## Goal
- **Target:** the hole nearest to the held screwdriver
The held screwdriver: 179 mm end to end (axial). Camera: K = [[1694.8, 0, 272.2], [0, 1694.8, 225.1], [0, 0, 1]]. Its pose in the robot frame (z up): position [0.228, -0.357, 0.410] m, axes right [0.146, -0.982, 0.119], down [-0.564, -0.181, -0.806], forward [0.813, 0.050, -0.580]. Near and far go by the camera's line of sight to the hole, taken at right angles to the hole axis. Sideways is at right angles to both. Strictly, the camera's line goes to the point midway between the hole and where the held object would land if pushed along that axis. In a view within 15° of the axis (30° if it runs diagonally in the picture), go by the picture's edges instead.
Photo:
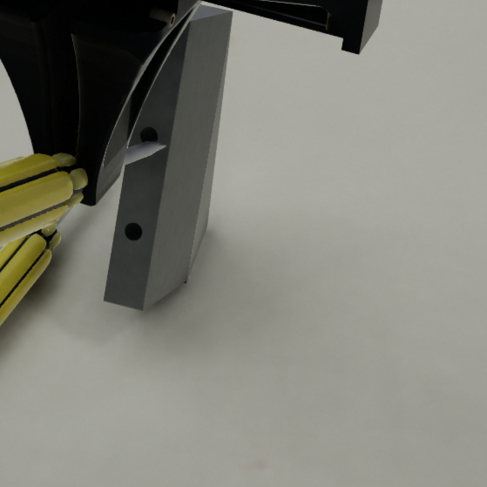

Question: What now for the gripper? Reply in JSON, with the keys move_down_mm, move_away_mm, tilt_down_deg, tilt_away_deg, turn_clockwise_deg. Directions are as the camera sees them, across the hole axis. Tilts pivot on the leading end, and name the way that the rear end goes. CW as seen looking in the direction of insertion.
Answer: {"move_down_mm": -4.0, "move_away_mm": 5.7, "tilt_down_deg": 1, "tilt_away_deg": 1, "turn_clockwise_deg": 0}

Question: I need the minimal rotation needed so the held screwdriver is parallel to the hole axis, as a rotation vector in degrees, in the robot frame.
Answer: [0, -1, 0]

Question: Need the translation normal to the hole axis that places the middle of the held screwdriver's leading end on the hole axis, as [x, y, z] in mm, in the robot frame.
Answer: [1.2, 6.8, -0.3]

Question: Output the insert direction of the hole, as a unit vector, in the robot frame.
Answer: [0.91, -0.18, -0.37]

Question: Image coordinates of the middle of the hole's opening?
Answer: (149, 136)

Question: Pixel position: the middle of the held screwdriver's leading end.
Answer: (159, 144)

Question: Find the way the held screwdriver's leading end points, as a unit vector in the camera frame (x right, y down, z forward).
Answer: [0.25, -0.16, 0.95]

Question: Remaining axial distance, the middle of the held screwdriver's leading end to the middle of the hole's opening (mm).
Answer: 8.8 mm

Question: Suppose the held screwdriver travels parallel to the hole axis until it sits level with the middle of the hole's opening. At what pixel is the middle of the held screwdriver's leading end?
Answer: (167, 140)
